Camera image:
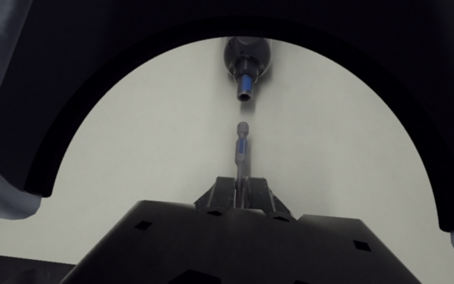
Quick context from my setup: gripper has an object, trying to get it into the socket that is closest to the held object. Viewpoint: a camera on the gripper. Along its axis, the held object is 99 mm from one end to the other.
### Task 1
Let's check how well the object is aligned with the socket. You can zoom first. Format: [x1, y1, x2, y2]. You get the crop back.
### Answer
[180, 80, 300, 200]
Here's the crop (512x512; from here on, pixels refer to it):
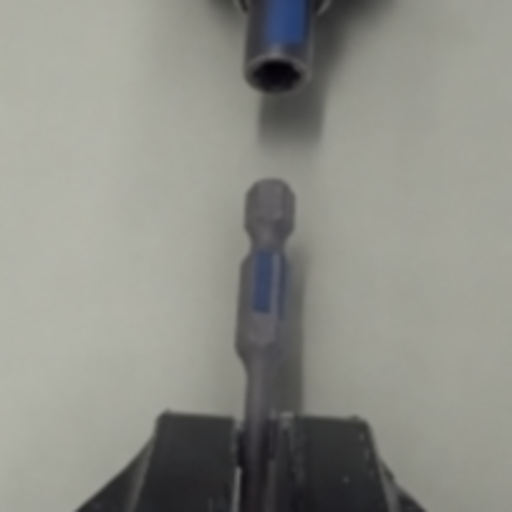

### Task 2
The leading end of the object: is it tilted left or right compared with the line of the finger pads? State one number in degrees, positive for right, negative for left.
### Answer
0

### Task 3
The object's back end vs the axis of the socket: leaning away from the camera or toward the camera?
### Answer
toward

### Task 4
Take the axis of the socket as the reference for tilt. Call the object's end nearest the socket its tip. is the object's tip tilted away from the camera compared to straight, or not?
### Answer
yes
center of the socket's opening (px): (276, 76)
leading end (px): (271, 188)
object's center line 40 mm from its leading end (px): (255, 459)
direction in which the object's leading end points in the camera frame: [0.09, -0.87, 0.48]
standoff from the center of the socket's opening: 19.1 mm
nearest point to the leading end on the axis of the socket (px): (269, 186)
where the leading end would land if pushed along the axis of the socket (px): (278, 79)
